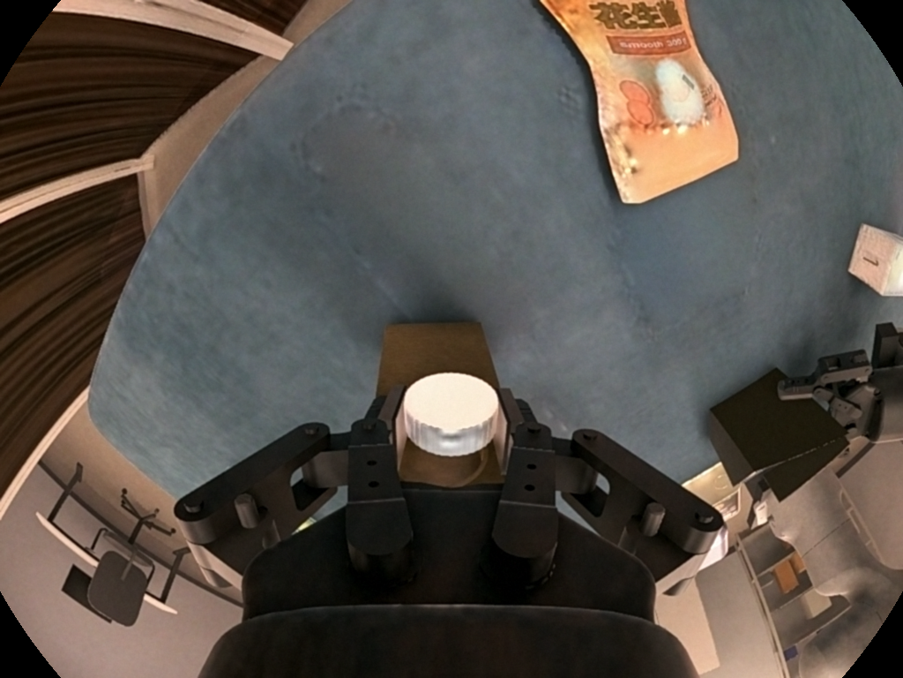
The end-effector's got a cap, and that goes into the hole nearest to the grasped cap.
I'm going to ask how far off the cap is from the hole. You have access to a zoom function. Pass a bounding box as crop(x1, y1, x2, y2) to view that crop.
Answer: crop(380, 360, 570, 550)
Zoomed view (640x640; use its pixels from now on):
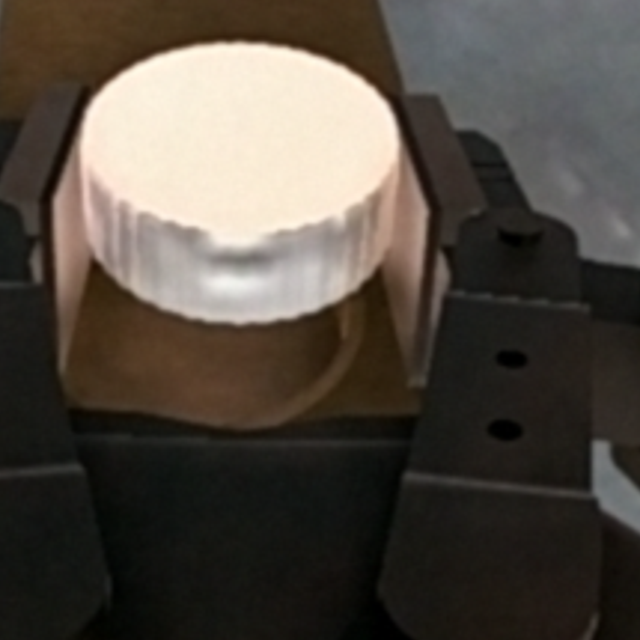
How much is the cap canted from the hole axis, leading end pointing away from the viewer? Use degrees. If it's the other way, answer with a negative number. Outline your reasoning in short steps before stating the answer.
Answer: If it were straight, the cap would be seen about 44° from end-on
It's seen about 49° from end-on
Its tail end leans 49 - 44 = 5° away from the viewer, so its leading end points toward the viewer
Final answer: -5
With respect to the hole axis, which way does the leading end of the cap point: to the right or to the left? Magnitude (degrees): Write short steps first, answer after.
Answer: Leading end at (238, 214)
10 mm back along its center line: (240, 152)
If it were straight, that would be at (240, 157)
The difference has a component of 0.5 px to the right
At about 8.21 px/mm, that's 0.5 / 8.21 = 0.1 mm
Its tail end leans asin(0.1 / 10) = 1° that way, so its leading end points to the left
Final answer: left, 1 deg
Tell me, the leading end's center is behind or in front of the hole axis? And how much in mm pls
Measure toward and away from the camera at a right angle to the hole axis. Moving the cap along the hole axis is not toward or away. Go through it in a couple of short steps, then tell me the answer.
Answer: Leading end at (238, 214), hole at (197, 301)
Gap along the axis ≈ 11.9 mm
Pushed straight in, it lands at (237, 275)
Its miss has a component of 26.4 px away from the viewer
Scale that way ≈ 5.68 px/mm
Offset = 26.4 / 5.68 = 4.6 mm
Final answer: behind, 4.6 mm
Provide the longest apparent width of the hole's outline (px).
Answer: 303 px
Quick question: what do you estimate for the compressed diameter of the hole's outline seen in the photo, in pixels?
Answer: 230 px
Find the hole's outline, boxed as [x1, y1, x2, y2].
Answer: [46, 195, 348, 426]
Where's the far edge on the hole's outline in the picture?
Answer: (199, 195)
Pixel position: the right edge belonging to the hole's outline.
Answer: (348, 301)
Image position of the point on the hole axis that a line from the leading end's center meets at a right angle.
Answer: (196, 240)
